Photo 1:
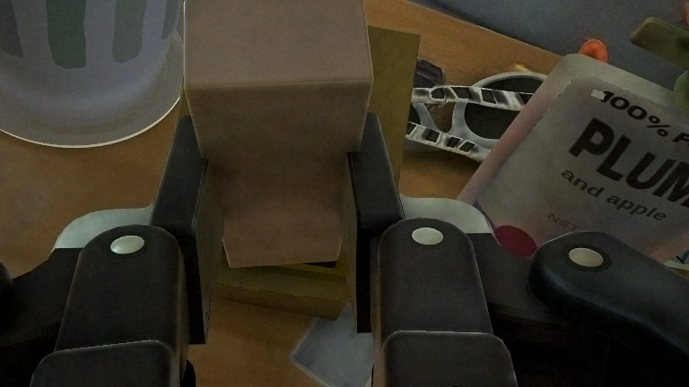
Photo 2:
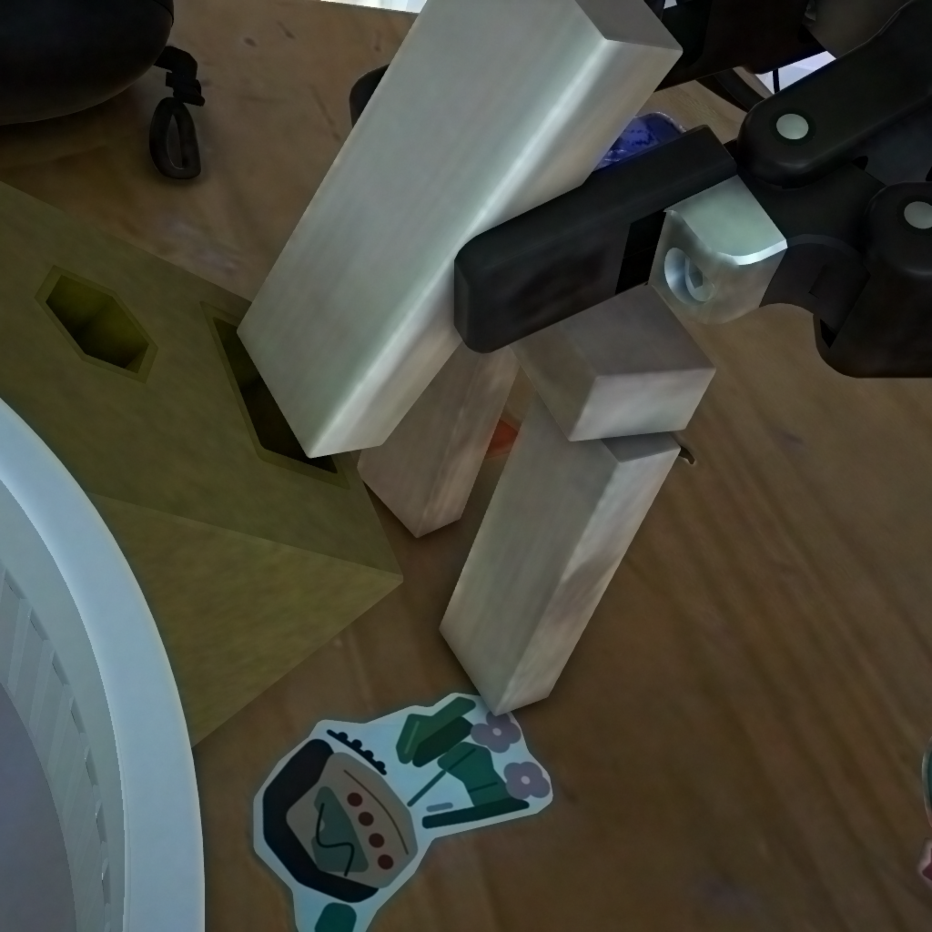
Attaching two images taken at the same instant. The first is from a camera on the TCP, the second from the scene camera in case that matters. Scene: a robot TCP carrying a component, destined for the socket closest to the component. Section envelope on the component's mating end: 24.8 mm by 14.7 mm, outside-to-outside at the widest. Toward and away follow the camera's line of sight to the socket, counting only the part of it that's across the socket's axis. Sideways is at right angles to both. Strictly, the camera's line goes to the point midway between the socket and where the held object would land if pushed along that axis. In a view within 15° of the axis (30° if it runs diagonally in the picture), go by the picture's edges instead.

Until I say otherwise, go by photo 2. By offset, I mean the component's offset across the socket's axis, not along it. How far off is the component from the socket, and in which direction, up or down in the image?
2.8 mm down
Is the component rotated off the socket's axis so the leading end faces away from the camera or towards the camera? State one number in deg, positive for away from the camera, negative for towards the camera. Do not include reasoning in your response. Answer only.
18.5
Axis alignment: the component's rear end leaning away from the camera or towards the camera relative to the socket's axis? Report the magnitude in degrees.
towards, 18.5°
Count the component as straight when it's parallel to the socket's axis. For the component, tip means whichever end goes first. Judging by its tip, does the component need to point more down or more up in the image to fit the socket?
up
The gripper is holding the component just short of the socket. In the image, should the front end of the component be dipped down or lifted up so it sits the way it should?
up
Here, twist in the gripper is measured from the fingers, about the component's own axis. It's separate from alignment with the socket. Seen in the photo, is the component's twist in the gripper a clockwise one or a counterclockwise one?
It's a counterclockwise twist.
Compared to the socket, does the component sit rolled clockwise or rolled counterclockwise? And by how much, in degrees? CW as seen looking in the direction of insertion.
counterclockwise, 12.3°
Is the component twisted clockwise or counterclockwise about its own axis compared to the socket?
counterclockwise
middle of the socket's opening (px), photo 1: (295, 232)
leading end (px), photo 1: (282, 235)
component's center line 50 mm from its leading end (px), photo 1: (279, 129)
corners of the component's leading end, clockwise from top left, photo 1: (227, 209), (333, 203), (338, 261), (229, 269)
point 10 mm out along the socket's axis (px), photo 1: (296, 233)
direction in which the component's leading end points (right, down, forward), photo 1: [-0.07, 0.41, 0.91]
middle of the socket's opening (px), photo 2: (274, 394)
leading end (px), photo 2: (308, 389)
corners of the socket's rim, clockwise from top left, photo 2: (211, 315), (286, 349), (339, 475), (261, 448)
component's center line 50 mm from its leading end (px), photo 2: (472, 143)
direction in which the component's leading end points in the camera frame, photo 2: [-0.50, 0.58, 0.64]
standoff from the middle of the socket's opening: 5.4 mm
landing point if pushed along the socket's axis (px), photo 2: (284, 410)
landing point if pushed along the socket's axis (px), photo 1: (282, 234)
